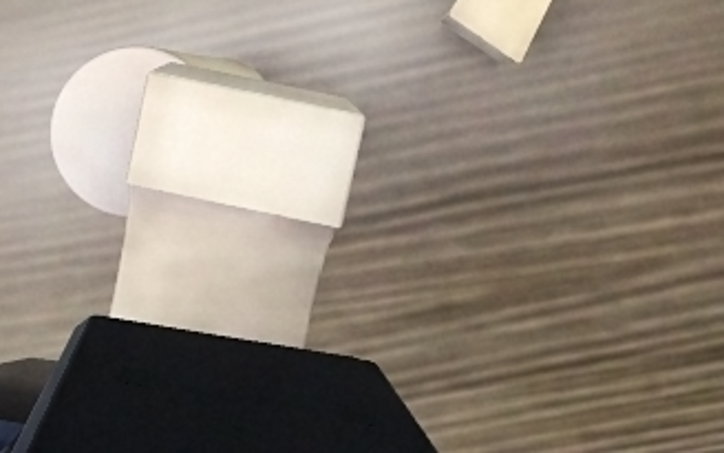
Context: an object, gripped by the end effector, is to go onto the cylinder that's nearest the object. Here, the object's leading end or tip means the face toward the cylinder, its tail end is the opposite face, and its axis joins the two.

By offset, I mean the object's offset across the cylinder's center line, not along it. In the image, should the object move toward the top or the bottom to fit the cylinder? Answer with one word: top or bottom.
top
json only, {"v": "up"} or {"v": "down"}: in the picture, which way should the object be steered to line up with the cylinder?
{"v": "up"}
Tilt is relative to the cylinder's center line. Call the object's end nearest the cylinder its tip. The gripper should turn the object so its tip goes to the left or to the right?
So the tip goes to the right.
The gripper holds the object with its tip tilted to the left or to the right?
The tip is tilted to the left.
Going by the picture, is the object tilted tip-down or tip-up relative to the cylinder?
tip-up
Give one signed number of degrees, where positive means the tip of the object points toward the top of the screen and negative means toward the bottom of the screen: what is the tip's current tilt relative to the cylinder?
3
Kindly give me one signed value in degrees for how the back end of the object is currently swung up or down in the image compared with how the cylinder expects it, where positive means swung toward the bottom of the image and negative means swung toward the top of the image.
+3°
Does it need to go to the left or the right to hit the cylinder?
left
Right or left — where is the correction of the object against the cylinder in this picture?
Left
